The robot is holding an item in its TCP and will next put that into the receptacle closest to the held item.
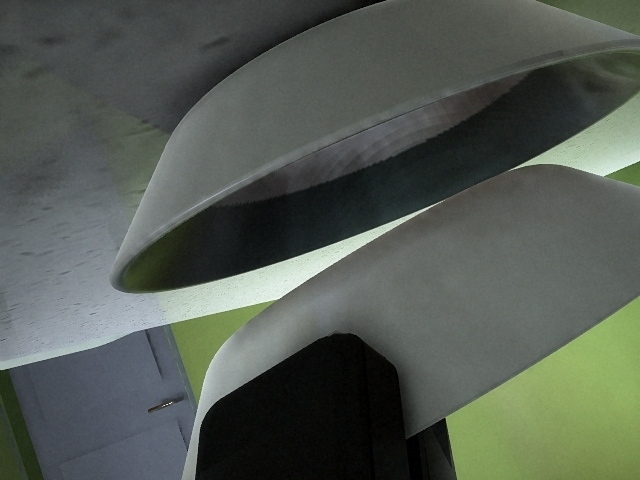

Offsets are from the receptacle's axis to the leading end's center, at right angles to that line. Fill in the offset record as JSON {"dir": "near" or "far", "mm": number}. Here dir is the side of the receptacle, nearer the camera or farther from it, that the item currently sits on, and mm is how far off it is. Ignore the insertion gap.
{"dir": "near", "mm": 5}
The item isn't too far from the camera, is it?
No, it isn't.
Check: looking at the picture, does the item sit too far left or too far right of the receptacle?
Too far left
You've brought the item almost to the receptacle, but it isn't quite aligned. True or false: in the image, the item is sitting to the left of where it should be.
True
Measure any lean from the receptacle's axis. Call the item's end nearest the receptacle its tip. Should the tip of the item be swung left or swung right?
It should be swung right.
